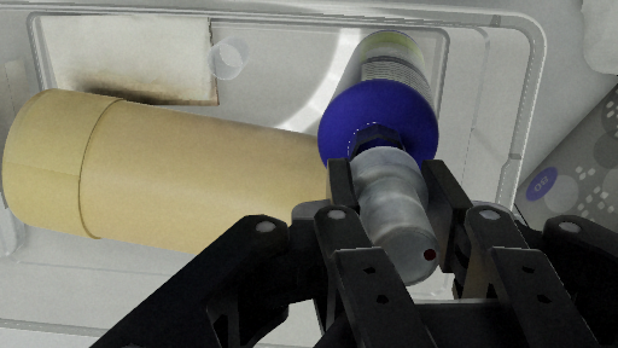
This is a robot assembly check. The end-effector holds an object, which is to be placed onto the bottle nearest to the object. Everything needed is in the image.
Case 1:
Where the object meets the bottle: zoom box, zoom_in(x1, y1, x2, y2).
zoom_in(310, 60, 520, 270)
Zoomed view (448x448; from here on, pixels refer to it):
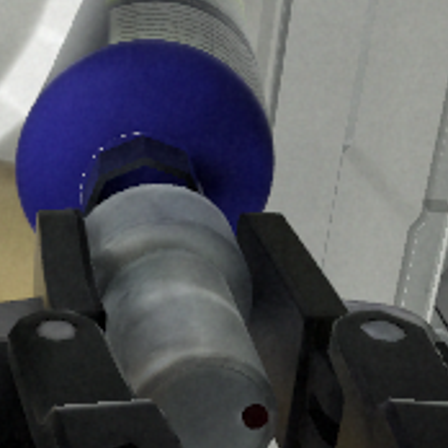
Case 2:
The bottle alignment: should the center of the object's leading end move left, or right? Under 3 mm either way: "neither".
neither
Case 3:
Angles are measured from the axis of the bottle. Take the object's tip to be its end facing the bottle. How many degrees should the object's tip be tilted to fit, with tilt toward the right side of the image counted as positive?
7°
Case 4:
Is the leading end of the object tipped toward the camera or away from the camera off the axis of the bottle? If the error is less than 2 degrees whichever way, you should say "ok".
ok
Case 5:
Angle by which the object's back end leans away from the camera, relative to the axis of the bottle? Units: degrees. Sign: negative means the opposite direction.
0
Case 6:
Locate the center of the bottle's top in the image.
(144, 217)
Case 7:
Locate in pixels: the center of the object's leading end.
(151, 263)
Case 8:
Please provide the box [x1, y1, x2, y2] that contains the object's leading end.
[66, 183, 236, 338]
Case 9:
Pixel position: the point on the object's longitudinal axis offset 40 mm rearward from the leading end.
(203, 390)
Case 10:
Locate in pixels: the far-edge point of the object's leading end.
(159, 338)
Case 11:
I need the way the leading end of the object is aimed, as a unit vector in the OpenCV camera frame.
[-0.04, -0.39, 0.92]
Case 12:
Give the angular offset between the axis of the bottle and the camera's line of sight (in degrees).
23 degrees
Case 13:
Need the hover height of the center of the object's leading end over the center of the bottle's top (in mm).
19.4 mm
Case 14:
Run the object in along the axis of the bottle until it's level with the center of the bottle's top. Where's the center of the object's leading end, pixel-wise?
(146, 217)
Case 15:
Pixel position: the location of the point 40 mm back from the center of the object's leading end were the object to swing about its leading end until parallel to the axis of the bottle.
(165, 396)
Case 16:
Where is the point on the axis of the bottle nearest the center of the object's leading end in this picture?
(149, 263)
